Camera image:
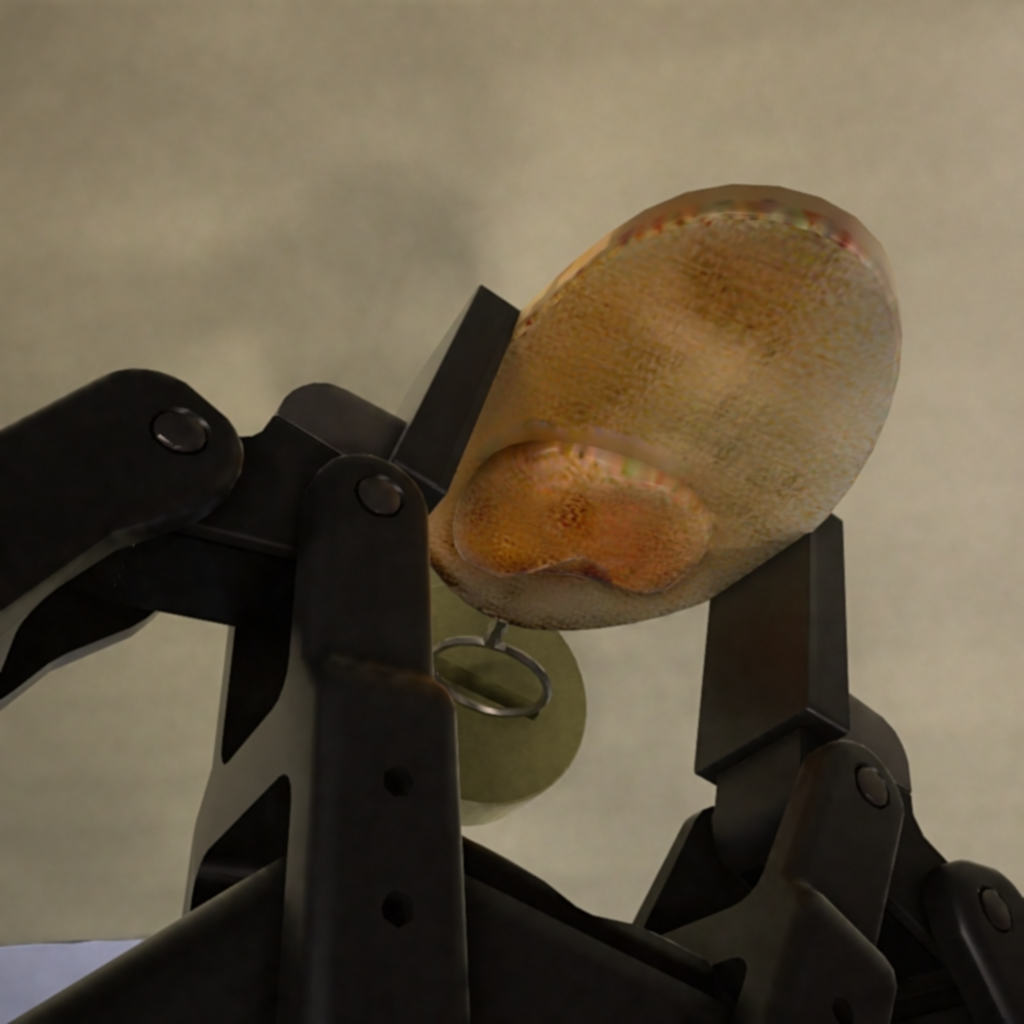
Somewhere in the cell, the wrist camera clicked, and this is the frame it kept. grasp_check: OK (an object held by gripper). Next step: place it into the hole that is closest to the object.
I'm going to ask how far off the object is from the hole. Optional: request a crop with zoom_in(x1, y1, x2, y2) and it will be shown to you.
zoom_in(260, 440, 710, 890)
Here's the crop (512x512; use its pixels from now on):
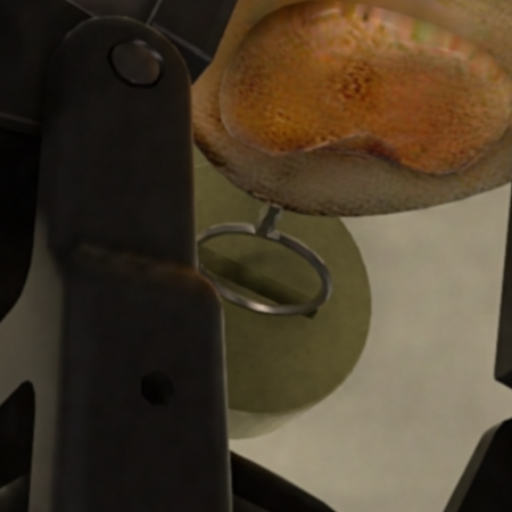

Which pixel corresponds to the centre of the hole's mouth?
(251, 280)

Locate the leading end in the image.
(231, 300)

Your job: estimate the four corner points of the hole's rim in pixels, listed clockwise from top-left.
(187, 238), (320, 302), (314, 321), (180, 257)

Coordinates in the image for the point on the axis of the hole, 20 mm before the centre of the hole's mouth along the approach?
(291, 237)

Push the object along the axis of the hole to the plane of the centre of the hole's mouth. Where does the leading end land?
(228, 303)

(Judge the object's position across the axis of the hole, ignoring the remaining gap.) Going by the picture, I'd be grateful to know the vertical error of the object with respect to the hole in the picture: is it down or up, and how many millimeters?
Down, 5.2 mm

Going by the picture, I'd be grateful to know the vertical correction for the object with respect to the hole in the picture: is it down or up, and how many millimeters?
Up, 5.2 mm

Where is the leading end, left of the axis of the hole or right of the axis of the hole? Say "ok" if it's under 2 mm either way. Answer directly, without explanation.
left

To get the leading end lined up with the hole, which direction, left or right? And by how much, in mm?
4.4 mm right

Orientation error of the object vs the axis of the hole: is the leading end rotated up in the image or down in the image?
down

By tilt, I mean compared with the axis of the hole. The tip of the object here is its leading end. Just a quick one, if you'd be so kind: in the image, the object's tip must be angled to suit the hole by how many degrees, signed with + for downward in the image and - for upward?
-2.7°

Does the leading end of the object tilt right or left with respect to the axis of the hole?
left

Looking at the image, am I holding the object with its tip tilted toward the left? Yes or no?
Yes
